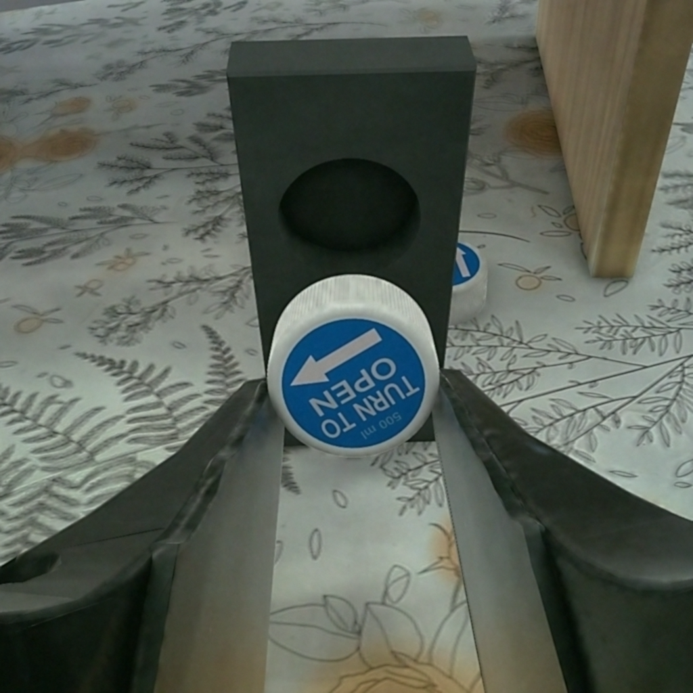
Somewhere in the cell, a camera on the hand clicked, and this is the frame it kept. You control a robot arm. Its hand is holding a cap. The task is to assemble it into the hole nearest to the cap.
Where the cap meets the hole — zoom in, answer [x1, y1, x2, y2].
[160, 110, 550, 500]
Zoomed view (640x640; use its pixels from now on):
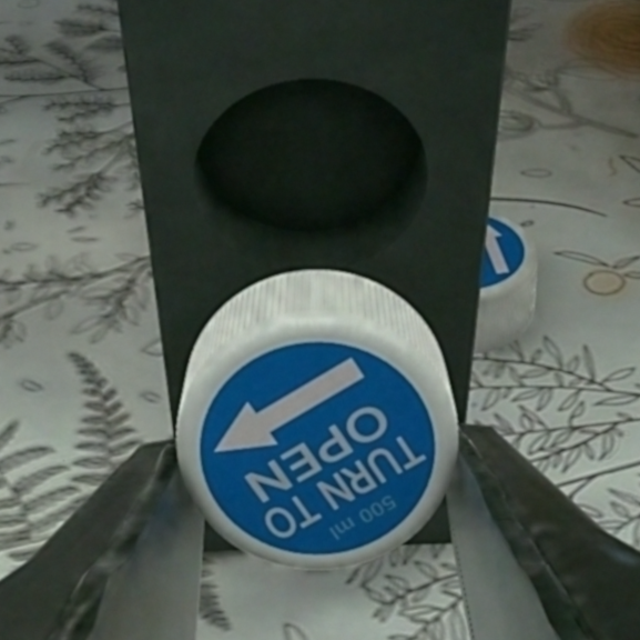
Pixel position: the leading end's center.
(316, 393)
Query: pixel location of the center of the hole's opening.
(310, 181)
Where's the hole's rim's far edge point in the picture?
(314, 271)
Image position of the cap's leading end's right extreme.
(447, 388)
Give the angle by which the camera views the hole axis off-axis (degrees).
36 degrees
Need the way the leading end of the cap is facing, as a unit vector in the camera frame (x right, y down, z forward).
[0.00, -0.39, 0.92]
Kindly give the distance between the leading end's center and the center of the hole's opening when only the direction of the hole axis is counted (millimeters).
37.0 mm
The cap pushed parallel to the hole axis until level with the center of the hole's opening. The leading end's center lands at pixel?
(307, 198)
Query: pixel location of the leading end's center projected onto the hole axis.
(320, 375)
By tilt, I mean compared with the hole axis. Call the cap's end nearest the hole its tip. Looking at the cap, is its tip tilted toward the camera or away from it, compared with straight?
away
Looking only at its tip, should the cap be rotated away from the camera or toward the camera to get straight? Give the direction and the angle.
Toward the camera, 22°
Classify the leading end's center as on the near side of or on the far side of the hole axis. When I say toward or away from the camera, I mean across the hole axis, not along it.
far side
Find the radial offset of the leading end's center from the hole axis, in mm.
2.9 mm
